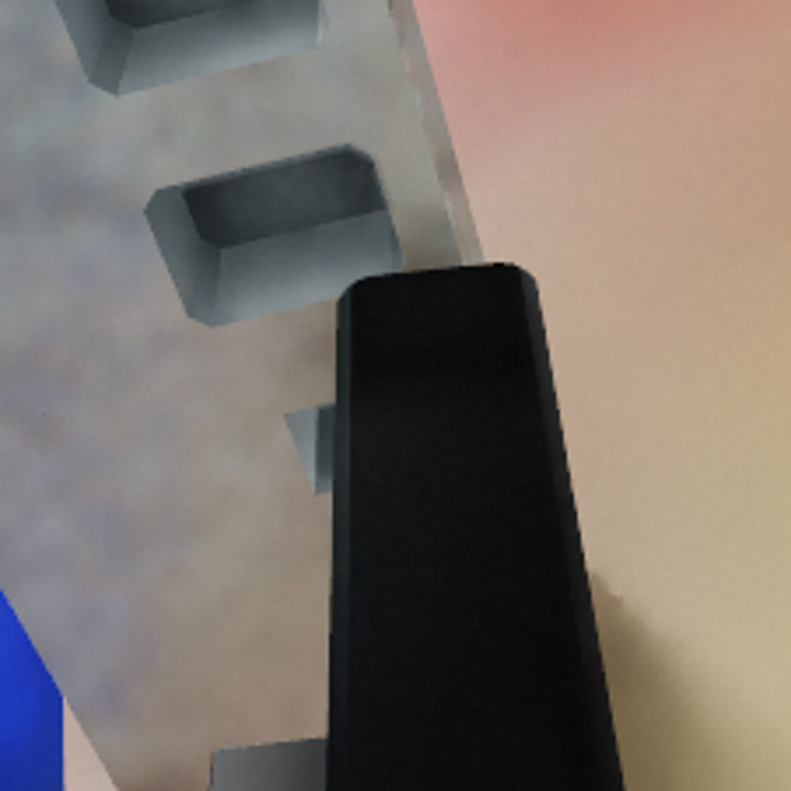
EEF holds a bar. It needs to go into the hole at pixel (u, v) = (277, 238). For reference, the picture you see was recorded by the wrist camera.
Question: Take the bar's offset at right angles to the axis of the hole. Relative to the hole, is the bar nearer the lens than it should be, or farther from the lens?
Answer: Farther
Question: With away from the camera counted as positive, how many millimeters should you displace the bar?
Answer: -3.6 mm
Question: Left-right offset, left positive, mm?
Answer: -13.4 mm
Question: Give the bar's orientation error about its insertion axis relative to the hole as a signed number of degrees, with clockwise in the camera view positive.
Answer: 8.7°
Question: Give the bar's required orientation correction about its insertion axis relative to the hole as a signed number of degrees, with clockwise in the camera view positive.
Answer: -8.7°
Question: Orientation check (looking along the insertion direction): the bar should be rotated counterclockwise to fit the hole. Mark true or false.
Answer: True
